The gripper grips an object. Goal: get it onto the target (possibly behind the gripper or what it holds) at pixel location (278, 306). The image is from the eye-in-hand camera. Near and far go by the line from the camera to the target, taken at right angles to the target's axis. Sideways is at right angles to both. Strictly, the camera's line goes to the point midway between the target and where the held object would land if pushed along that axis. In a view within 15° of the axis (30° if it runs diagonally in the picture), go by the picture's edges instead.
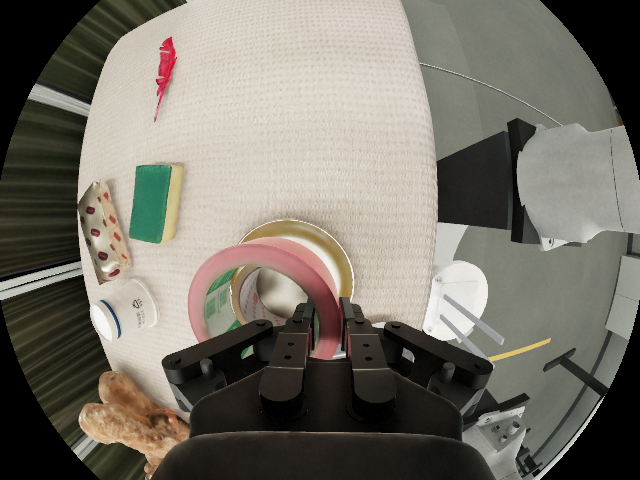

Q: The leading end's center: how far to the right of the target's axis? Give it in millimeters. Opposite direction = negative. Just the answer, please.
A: -6.3
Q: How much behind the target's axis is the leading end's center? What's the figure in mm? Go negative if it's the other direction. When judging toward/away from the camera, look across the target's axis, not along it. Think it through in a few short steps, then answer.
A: Leading end at (273, 301), target at (278, 306)
Gap along the axis ≈ 19.3 mm
Pushed straight on, it lands at (278, 292)
Its miss has a component of 11.5 px toward the viewer
Scale that way ≈ 1.01 px/mm
Offset = 11.5 / 1.01 = 11.4 mm
=> -11.4
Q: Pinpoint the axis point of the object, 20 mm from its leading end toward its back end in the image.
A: (266, 311)
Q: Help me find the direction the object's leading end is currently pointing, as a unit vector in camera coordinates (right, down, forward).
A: [0.03, -0.10, 0.99]
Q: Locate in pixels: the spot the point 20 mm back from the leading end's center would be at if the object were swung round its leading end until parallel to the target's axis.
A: (266, 311)
